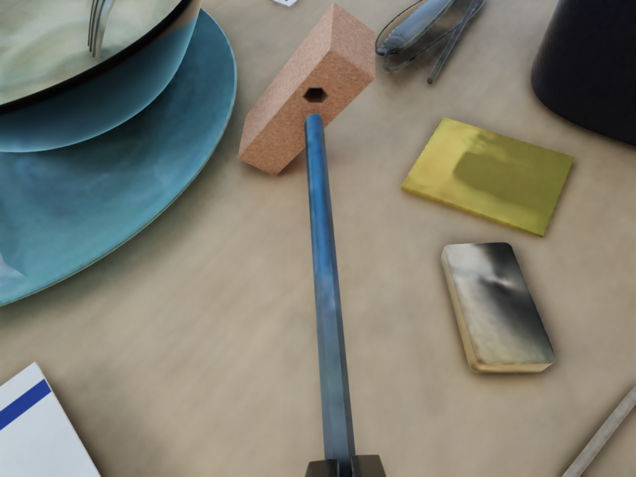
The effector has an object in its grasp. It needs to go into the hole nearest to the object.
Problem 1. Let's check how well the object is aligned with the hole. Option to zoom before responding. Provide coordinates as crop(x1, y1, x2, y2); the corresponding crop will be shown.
crop(260, 70, 360, 170)
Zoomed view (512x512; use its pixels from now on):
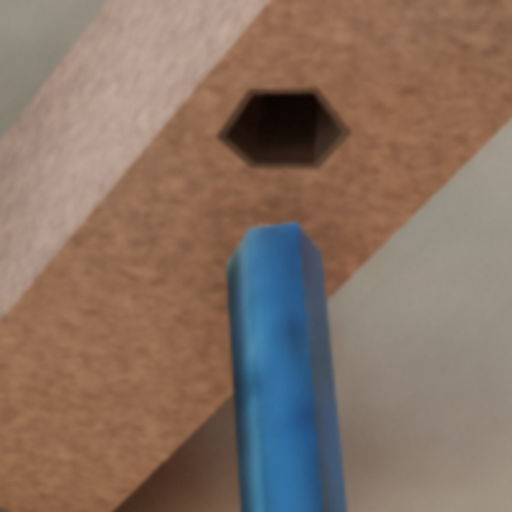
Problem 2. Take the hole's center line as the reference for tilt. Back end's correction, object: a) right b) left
b
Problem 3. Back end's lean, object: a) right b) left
a
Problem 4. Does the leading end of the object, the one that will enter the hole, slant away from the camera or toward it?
away
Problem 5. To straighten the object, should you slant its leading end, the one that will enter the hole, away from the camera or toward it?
toward
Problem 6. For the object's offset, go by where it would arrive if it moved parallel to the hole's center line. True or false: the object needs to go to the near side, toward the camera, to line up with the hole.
False
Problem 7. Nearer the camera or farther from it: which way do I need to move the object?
Farther from it.
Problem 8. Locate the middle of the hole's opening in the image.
(284, 129)
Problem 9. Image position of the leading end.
(273, 249)
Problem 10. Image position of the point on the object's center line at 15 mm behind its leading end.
(284, 383)
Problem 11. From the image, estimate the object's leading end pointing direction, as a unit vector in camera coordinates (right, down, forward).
[-0.06, -0.83, 0.56]
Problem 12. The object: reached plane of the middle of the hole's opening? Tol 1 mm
no
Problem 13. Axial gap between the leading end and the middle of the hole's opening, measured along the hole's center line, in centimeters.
1.49 cm
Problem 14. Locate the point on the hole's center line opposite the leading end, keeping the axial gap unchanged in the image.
(273, 257)
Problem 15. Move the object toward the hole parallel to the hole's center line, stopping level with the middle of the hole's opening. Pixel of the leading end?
(285, 121)
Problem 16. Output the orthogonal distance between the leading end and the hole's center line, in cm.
0.08
